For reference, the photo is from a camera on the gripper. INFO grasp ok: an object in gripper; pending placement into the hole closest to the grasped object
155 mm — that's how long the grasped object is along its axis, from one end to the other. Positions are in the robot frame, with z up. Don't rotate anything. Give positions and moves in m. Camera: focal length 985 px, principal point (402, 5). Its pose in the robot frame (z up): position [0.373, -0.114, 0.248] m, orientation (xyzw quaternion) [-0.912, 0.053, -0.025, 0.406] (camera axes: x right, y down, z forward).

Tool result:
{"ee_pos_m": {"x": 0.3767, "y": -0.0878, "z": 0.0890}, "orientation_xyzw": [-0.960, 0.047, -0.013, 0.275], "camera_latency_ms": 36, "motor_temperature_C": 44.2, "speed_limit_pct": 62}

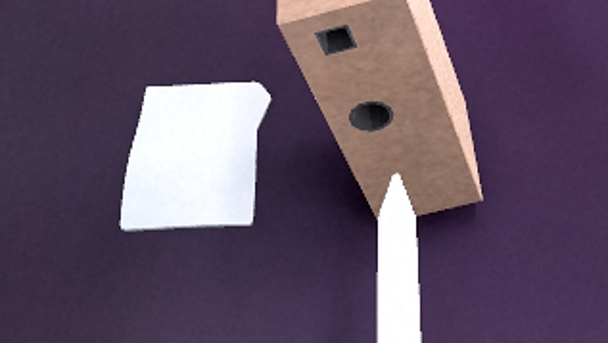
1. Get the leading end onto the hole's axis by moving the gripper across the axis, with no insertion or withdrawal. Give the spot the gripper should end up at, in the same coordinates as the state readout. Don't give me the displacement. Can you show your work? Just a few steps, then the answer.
Now at {"x": 0.3767, "y": -0.0878, "z": 0.0890}
Move by {"x": -0.0045, "y": 0.0001, "z": -0.0064}
x: 0.3767 - 0.0045 = 0.3722
y: -0.0878 + 0.0001 = -0.0877
z: 0.0890 - 0.0064 = 0.0826
Final answer: {"x": 0.3722, "y": -0.0877, "z": 0.0826}
